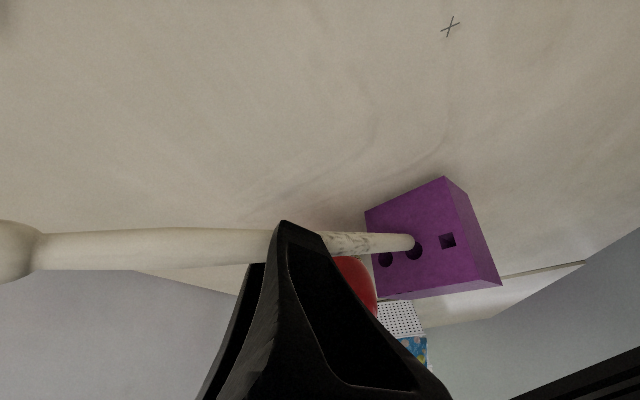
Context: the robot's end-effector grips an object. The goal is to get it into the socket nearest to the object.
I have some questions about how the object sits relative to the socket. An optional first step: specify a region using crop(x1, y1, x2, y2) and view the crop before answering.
crop(360, 190, 460, 290)
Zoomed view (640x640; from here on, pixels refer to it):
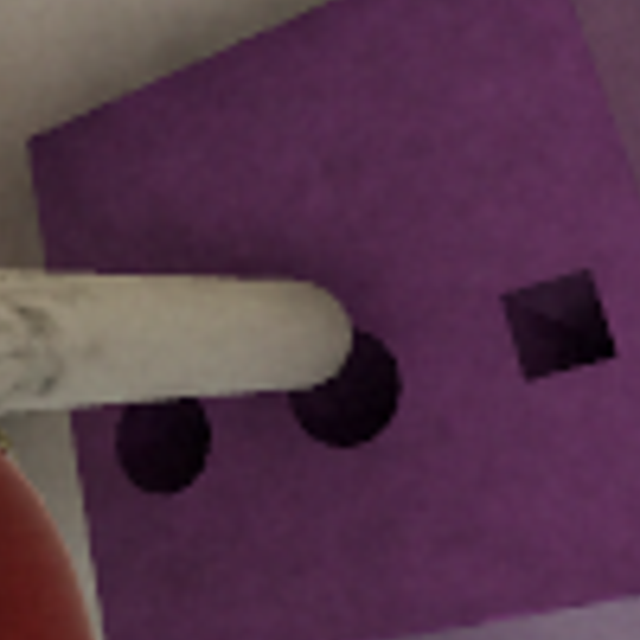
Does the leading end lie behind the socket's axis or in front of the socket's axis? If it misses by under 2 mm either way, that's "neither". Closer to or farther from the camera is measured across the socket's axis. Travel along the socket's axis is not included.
Behind
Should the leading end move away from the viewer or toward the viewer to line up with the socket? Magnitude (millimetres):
Toward, 5 mm
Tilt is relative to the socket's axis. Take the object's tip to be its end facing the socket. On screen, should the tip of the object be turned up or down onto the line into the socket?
down
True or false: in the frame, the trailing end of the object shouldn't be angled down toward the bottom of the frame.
True
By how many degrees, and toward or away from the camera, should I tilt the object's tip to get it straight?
9 degrees, toward the camera.
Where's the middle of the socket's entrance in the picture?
(343, 386)
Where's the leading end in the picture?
(306, 333)
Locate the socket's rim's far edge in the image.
(291, 368)
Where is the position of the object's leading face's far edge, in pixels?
(260, 319)
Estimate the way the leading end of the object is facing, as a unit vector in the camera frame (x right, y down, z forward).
[0.67, 0.11, 0.73]
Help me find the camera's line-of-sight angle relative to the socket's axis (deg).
30 deg
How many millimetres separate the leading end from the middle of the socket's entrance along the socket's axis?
3 mm
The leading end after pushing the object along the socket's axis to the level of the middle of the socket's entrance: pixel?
(318, 337)
